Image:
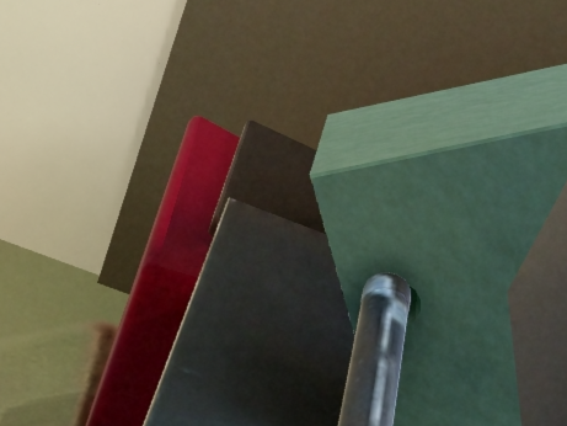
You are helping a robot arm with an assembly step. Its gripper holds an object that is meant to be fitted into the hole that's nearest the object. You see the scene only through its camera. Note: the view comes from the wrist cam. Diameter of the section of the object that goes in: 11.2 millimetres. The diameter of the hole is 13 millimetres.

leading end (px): (387, 290)
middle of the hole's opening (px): (393, 304)
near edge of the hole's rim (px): (396, 280)
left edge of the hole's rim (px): (366, 302)
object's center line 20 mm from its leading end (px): (378, 343)
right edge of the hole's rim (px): (421, 307)
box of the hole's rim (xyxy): [367, 280, 420, 328]
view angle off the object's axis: 36°
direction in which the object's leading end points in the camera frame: [0.12, -0.60, 0.79]
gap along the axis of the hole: 3.4 mm
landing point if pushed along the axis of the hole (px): (388, 284)
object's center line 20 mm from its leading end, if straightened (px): (382, 333)

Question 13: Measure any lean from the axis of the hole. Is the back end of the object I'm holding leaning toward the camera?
No.

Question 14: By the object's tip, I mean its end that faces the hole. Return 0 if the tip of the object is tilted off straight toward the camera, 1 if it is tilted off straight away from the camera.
0

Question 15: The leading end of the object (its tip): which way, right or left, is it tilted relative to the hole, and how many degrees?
Right, 2°

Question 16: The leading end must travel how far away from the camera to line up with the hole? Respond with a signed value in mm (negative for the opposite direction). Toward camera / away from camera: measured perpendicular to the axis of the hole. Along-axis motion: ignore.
5.4

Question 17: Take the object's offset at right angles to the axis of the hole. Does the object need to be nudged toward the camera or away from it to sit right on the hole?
Away from it
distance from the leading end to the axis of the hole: 5.7 mm
